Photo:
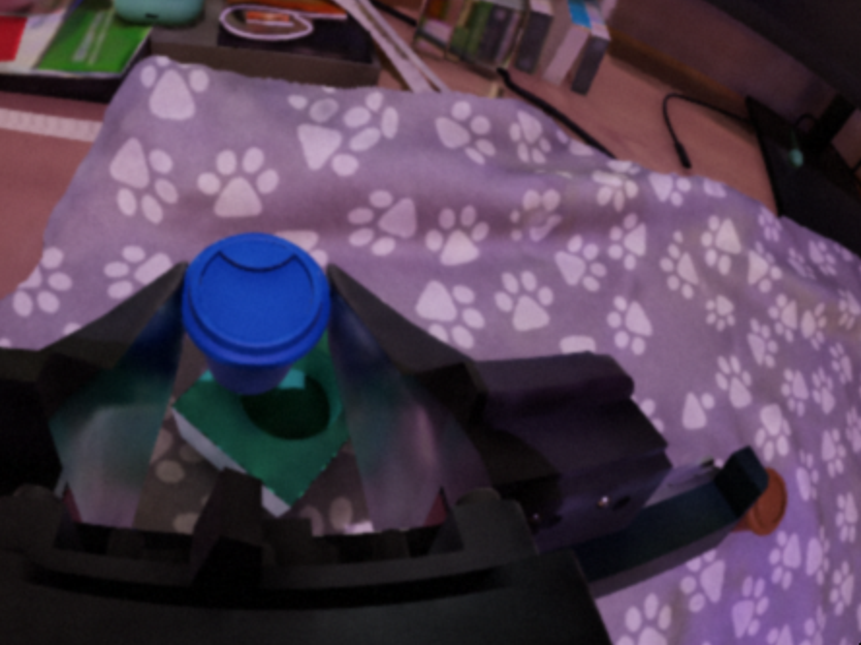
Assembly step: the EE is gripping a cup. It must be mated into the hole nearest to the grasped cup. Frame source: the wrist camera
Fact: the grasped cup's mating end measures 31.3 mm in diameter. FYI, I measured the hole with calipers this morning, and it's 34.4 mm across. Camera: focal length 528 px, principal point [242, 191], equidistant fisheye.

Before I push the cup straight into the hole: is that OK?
No. Move the cup 15.9 mm to the right and 5.0 mm toward the viewer. Then slide it straight in.
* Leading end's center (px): [248, 355]
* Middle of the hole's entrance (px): [292, 388]
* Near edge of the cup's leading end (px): [238, 394]
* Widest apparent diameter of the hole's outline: 106 px
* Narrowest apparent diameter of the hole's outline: 98 px
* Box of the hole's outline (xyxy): [239, 341, 344, 440]
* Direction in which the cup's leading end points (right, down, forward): [-0.03, 0.64, 0.77]
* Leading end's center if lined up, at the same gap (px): [295, 381]
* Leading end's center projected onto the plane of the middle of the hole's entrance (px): [247, 364]
